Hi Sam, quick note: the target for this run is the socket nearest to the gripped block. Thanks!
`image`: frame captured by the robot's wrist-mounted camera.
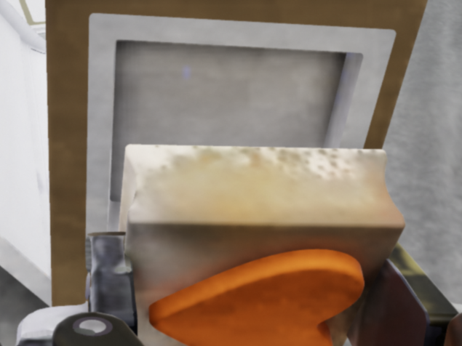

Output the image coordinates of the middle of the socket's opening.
(223, 152)

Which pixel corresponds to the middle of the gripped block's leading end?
(234, 230)

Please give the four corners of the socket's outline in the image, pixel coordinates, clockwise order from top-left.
(114, 39), (364, 53), (312, 246), (106, 234)

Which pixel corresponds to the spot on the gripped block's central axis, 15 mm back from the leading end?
(241, 290)

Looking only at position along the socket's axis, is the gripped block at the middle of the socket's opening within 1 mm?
no

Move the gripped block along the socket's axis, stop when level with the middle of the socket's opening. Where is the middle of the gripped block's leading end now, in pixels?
(227, 149)

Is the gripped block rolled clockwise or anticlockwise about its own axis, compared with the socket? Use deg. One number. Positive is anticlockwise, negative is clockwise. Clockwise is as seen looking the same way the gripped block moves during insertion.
-1

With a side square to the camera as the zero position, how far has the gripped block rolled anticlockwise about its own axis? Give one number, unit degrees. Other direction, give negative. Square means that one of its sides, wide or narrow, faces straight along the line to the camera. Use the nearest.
-14

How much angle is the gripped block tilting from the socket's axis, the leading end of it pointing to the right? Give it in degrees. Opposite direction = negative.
-2

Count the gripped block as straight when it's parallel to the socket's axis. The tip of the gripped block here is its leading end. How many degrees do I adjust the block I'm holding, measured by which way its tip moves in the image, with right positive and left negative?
2°

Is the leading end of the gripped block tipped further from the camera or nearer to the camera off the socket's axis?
nearer

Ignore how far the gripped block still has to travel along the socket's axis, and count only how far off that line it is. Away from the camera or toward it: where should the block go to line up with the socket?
Away from it

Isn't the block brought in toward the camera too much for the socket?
Yes
